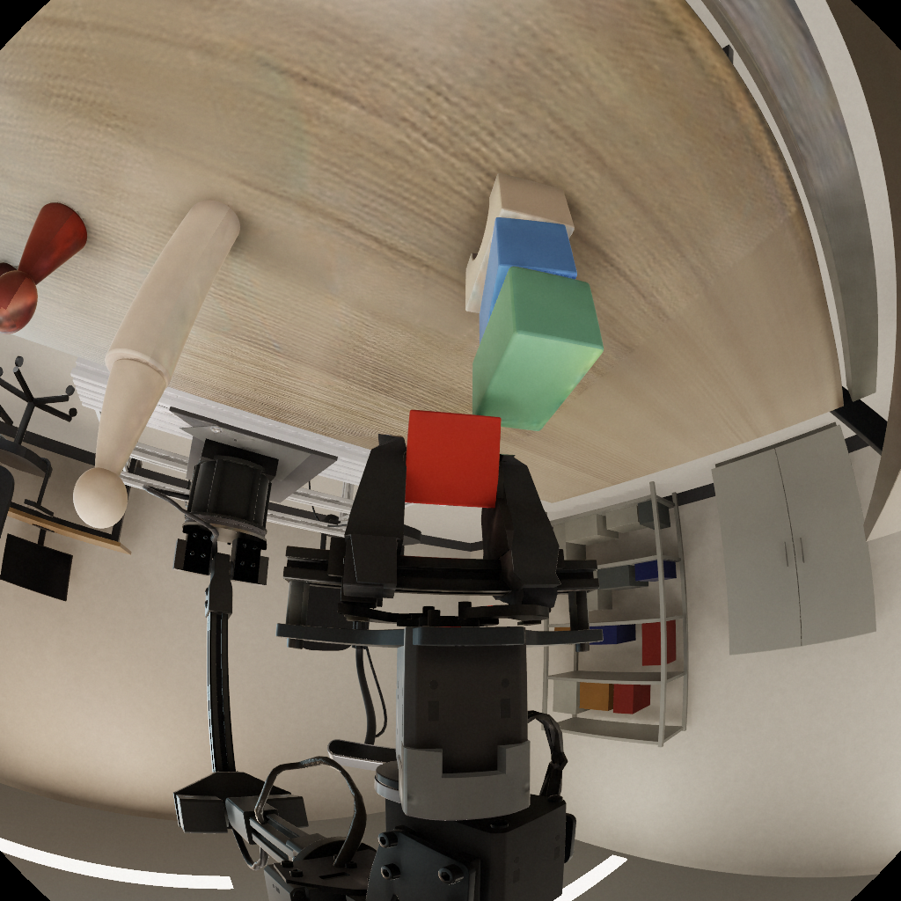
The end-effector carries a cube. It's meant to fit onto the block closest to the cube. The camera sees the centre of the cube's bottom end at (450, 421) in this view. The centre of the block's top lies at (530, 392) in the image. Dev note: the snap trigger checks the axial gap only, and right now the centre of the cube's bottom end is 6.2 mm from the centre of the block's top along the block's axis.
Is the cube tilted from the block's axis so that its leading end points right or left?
right

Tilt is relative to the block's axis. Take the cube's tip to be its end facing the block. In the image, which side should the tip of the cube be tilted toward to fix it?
Left

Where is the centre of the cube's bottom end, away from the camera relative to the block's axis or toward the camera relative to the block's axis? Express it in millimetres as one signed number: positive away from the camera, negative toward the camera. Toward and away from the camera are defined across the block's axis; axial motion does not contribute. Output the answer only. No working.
+9.1

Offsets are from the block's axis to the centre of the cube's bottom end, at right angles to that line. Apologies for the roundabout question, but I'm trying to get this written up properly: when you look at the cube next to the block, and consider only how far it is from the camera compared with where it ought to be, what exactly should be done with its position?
Move it closer to the camera

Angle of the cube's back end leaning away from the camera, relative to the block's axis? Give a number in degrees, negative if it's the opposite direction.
+16

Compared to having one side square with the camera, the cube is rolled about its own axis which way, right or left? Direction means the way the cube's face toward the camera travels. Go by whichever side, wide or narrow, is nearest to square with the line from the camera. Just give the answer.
right

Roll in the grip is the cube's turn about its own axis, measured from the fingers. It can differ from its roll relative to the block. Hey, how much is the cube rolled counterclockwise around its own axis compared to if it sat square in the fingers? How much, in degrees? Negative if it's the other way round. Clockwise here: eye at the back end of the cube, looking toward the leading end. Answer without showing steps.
+2
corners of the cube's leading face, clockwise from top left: (409, 408), (501, 416), (483, 431), (408, 425)
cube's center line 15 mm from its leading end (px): (448, 463)
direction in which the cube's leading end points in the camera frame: [0.06, -0.99, 0.13]
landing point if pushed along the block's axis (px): (451, 406)
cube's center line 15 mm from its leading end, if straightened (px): (449, 460)
